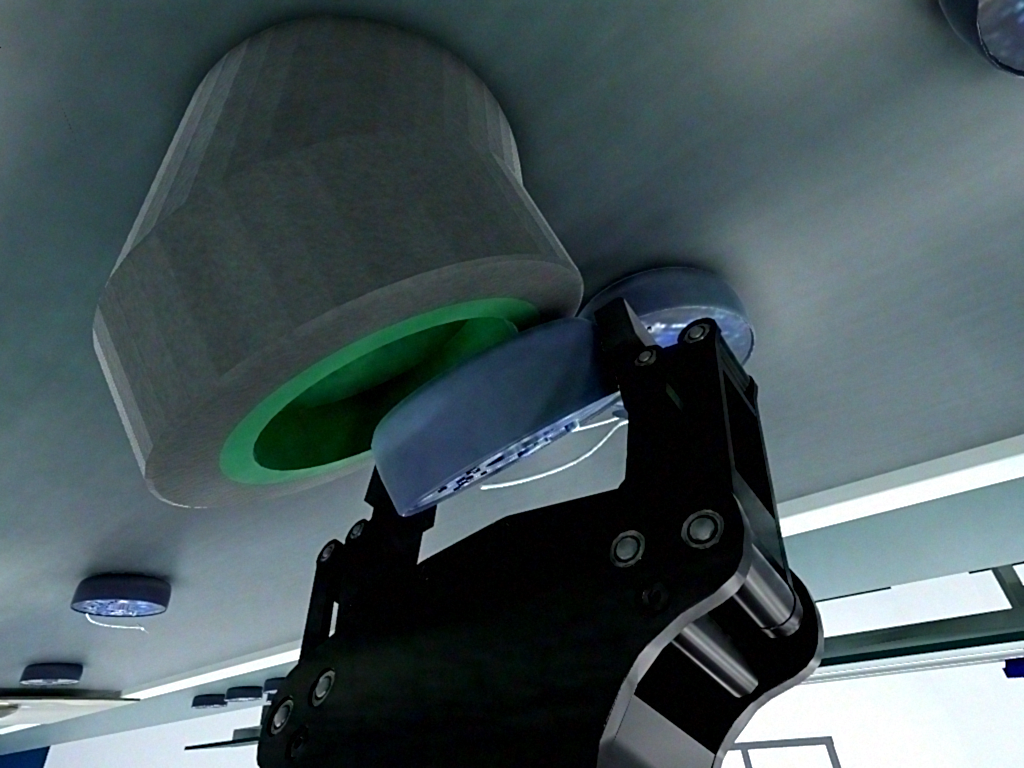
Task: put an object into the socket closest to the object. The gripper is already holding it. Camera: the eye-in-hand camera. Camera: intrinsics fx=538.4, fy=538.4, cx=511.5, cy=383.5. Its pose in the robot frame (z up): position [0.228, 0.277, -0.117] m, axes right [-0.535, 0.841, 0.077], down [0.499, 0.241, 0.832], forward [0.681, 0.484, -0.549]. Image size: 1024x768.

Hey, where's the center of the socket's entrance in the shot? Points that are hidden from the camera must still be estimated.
(397,400)
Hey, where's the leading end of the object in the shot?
(483,381)
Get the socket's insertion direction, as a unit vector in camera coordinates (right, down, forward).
[-0.49, -0.84, 0.23]
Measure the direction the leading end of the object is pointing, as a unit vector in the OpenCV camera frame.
[-0.48, -0.86, 0.18]
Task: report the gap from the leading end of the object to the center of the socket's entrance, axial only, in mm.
5 mm
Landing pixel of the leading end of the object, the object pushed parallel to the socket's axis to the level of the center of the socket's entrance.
(473,365)
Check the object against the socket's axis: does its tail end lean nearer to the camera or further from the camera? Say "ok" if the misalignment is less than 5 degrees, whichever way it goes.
ok
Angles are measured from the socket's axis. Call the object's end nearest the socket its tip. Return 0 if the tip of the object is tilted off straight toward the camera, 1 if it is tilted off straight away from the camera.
0
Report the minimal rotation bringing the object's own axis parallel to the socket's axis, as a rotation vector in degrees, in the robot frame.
[1, -2, 1]
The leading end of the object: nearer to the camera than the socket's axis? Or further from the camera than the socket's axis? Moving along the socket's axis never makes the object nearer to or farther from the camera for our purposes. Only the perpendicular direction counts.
further
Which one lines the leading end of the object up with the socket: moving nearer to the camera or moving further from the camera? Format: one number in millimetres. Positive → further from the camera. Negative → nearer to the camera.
-5
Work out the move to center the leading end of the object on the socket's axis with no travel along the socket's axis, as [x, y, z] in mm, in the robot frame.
[9.2, -16.4, 9.6]
